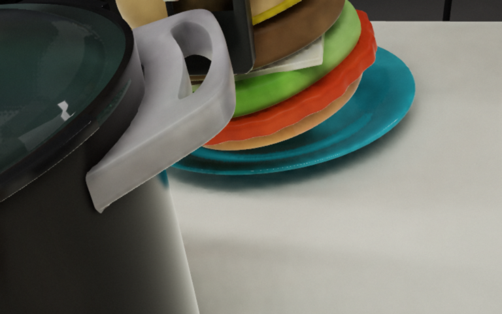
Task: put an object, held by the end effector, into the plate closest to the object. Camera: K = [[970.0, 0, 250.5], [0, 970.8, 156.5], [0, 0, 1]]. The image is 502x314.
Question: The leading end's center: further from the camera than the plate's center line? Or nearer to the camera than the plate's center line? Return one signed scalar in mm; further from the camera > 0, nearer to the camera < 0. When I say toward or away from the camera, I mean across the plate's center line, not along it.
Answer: -16.4
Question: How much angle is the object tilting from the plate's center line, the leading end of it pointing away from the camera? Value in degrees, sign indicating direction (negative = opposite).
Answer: 4
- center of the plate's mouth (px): (271, 99)
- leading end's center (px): (270, 99)
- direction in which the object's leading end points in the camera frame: [0.30, 0.80, 0.53]
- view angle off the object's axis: 61°
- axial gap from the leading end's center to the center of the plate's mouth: 8.0 mm
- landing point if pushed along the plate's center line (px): (274, 120)
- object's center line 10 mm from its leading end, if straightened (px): (265, 71)
